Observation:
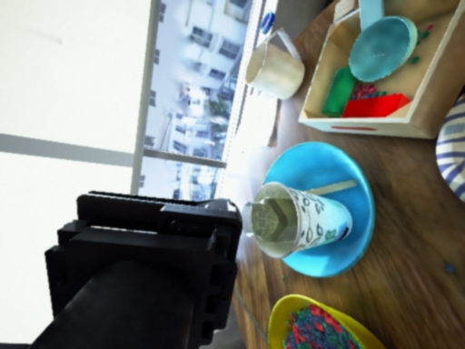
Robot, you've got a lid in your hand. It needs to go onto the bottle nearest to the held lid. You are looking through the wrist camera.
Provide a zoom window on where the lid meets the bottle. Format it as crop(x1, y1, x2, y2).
crop(190, 170, 290, 270)
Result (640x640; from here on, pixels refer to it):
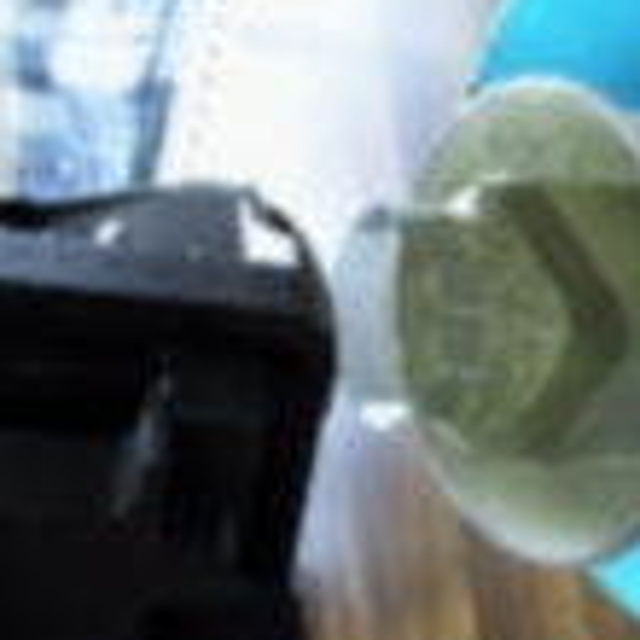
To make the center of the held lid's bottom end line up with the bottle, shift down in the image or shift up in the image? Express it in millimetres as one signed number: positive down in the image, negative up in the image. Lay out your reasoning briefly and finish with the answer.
Leading end at [263, 323], bottle at [380, 313]
Gap along the axis ≈ 15.9 mm
Pushed straight on, it lands at [339, 324]
Its miss has a component of 11.4 px down in the image
Scale that way ≈ 5.68 px/mm
Offset = 11.4 / 5.68 = 2.0 mm
So: -2.0
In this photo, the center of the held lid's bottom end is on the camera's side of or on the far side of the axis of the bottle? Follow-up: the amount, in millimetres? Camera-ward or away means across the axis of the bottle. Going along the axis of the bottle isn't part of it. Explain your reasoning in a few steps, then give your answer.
Leading end at [263, 323], bottle at [380, 313]
Gap along the axis ≈ 15.9 mm
Pushed straight on, it lands at [339, 324]
Its miss has a component of 41.3 px away from the camera
Scale that way ≈ 2.8 px/mm
Offset = 41.3 / 2.8 = 14.8 mm
So: Far side, 14.8 mm
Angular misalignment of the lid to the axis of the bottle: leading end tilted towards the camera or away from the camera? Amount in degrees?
Away, 7 deg
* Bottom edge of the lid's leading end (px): [278, 453]
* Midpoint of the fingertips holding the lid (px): [204, 307]
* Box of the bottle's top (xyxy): [327, 204, 444, 430]
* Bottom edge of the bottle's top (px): [382, 431]
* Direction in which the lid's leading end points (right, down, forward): [0.83, 0.01, 0.56]
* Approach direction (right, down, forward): [0.90, 0.13, 0.42]
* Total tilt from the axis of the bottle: 12 deg
